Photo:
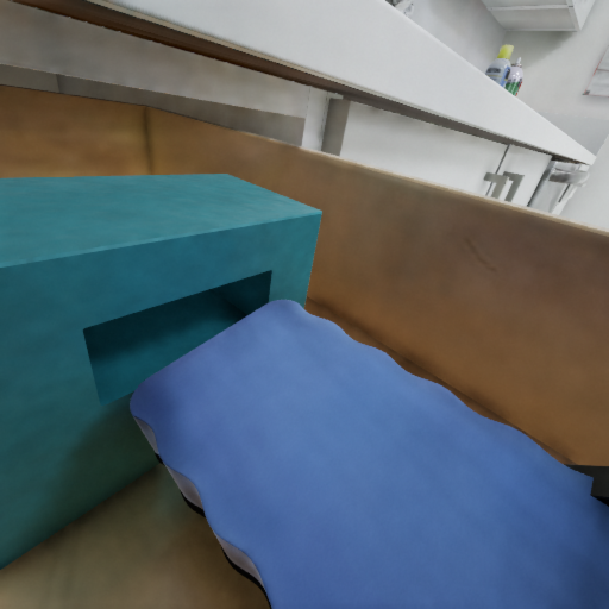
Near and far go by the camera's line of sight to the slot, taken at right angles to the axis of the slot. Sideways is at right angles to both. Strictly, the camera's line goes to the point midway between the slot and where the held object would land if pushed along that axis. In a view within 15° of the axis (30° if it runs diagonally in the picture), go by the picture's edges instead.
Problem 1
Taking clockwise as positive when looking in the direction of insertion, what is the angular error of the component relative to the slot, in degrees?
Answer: -11°
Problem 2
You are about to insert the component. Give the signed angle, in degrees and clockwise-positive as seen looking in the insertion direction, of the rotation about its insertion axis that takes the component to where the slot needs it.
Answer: +11°
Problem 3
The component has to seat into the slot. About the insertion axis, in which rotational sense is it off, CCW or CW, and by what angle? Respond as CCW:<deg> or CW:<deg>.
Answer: CCW:11
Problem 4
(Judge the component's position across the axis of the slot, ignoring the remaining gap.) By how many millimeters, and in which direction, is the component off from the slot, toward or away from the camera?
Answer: 8 mm away from the camera
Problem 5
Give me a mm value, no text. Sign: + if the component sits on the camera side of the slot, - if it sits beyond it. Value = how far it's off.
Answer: -8
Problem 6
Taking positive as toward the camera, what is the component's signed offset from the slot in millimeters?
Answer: -8 mm
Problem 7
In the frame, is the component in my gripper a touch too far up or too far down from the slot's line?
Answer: down
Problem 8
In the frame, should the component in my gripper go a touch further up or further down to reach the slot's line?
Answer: up
